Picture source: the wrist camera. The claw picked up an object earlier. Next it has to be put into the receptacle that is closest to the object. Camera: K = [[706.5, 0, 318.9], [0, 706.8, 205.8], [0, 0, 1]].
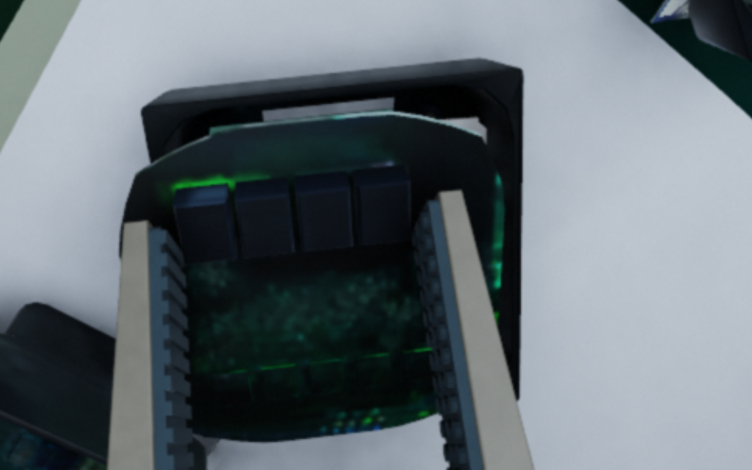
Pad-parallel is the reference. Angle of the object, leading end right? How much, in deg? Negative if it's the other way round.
0

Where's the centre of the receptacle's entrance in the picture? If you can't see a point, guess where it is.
[348, 269]

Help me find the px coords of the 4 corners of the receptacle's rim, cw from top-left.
[149, 114], [516, 76], [513, 397], [206, 431]

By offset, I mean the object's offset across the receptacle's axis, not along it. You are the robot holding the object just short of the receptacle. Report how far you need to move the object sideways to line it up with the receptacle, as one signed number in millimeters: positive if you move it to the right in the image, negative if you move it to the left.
+7.9 mm

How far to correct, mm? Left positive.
-7.9 mm

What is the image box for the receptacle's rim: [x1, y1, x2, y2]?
[149, 76, 516, 431]

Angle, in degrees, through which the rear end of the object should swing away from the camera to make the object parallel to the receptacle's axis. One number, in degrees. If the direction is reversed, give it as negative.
-8

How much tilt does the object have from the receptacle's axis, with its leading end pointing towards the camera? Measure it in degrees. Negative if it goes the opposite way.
8

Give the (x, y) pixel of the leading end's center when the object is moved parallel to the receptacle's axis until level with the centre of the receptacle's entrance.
[314, 260]

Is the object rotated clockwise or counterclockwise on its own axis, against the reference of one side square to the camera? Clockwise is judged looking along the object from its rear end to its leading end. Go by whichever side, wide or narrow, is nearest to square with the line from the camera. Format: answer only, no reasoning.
Clockwise

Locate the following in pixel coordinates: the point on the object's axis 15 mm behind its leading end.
[321, 311]

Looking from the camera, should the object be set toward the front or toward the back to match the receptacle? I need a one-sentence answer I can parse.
It should be set toward the back.

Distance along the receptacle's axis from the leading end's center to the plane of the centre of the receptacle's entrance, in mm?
7.1 mm

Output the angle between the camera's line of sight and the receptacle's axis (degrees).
26

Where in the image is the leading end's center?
[315, 273]
